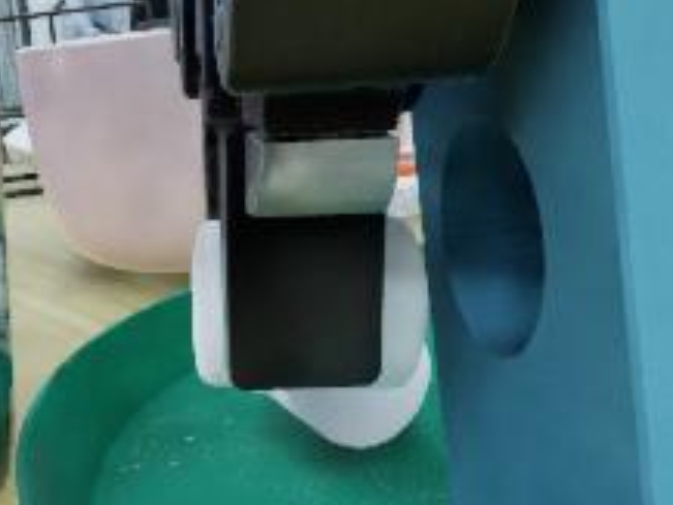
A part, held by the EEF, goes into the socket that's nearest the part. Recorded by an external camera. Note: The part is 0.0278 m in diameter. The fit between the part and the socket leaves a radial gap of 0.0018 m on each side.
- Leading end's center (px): [400, 301]
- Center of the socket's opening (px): [485, 237]
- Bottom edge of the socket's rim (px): [502, 359]
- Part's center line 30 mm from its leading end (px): [213, 302]
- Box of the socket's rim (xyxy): [440, 115, 544, 358]
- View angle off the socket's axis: 69°
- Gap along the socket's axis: 4 mm
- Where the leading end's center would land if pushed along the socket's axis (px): [428, 298]
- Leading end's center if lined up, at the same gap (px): [451, 241]

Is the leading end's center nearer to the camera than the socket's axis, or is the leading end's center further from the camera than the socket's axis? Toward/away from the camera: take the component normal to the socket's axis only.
Further

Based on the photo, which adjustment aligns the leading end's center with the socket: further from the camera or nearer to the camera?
Nearer

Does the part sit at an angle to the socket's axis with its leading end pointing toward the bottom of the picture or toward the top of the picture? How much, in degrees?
Down, 6°

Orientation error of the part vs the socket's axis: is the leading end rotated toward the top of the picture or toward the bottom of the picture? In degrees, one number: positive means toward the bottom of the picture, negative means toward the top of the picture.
+6

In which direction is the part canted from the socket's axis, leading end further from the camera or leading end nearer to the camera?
Further

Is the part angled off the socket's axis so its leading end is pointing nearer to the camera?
No
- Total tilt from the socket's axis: 7°
